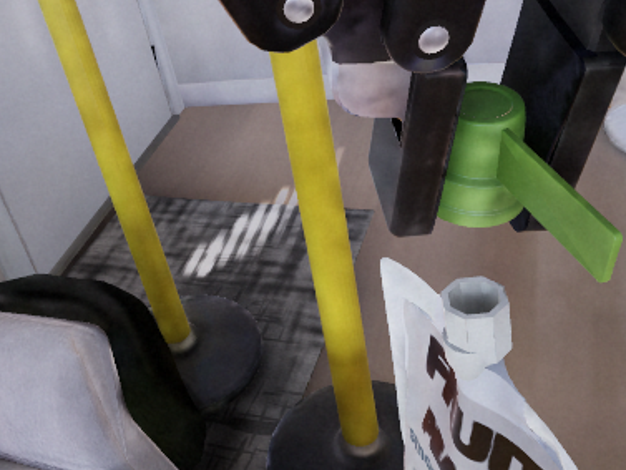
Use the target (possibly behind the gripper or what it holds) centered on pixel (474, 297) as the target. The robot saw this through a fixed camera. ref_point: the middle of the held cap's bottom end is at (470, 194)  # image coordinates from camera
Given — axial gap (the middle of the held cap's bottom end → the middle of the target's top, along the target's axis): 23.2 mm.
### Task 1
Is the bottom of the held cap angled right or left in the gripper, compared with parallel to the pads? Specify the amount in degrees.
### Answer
right, 5 deg
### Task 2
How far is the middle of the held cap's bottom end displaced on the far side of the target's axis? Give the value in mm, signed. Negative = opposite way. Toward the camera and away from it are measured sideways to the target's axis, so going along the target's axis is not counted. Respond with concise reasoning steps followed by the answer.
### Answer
Bottom at (470, 194), target at (474, 297)
Gap along the axis ≈ 23.2 mm
Pushed straight on, it lands at (479, 292)
Its miss has a component of 4.6 px away from the camera
Scale that way ≈ 3.52 px/mm
Offset = 4.6 / 3.52 = 1.3 mm
Final answer: 1.3
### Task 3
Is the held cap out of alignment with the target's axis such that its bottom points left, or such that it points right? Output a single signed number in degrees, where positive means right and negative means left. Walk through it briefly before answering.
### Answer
Bottom at (470, 194)
20 mm back along its center line: (481, 100)
If it were straight, that would be at (462, 95)
The difference has a component of 18.7 px right
At about 6.51 px/mm, that's 18.7 / 6.51 = 2.9 mm
Its top leans asin(2.9 / 20) = 8° that way, so its bottom points left
Final answer: -8
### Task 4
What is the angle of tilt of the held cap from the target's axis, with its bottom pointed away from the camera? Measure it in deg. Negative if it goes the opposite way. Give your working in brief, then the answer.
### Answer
If it were straight, the held cap would be seen about 55° from end-on
It's seen about 50° from end-on
Its top leans 55 - 50 = 5° towards the camera, so its bottom points away from the camera
Final answer: 5
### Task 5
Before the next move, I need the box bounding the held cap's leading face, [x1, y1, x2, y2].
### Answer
[417, 162, 525, 229]
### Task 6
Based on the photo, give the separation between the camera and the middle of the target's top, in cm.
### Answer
15.8 cm
